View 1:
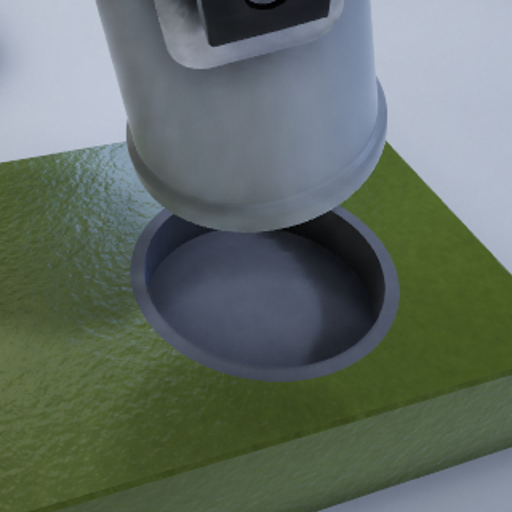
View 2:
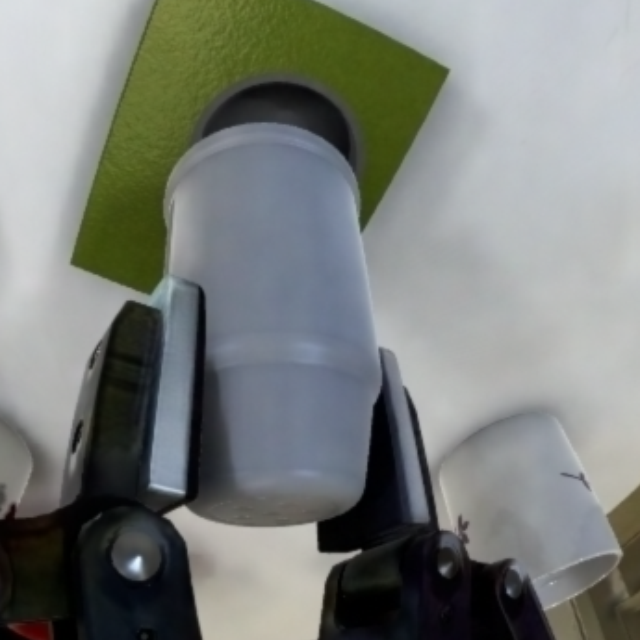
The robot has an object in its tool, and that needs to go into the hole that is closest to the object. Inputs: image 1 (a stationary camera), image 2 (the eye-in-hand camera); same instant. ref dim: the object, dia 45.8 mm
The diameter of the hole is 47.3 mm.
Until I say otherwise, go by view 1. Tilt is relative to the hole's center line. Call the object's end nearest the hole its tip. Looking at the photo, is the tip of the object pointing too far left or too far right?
It's pointing too far right.
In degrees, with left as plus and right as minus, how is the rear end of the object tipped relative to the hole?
+10°
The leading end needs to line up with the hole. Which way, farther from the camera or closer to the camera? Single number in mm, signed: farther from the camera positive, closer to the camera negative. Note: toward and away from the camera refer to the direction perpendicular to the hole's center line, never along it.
-3.5
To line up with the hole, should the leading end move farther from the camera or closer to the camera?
Closer
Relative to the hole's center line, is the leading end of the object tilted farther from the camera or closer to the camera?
Farther
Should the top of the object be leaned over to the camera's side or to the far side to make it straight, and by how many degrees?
To the far side, 13 degrees.
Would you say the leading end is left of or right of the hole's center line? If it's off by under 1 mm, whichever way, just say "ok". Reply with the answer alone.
Left
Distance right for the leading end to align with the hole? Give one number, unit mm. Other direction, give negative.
+3.8
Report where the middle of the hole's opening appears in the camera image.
(262, 266)
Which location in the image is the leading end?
(255, 129)
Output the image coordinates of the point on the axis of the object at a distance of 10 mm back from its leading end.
(248, 89)
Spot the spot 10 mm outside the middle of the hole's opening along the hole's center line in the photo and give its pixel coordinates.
(266, 229)
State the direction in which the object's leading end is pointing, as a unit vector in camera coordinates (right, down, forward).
[0.19, 0.70, 0.69]
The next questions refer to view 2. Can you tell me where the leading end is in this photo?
(261, 202)
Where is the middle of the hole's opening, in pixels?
(277, 160)
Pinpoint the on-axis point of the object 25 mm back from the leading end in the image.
(265, 283)
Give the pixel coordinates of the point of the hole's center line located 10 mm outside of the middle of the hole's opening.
(279, 172)
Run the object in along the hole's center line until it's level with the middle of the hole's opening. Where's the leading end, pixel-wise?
(260, 160)
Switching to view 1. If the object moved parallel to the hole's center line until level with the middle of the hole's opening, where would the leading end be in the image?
(245, 252)
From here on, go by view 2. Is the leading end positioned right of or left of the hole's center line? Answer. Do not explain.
Left
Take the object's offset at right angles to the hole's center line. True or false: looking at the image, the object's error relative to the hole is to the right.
False
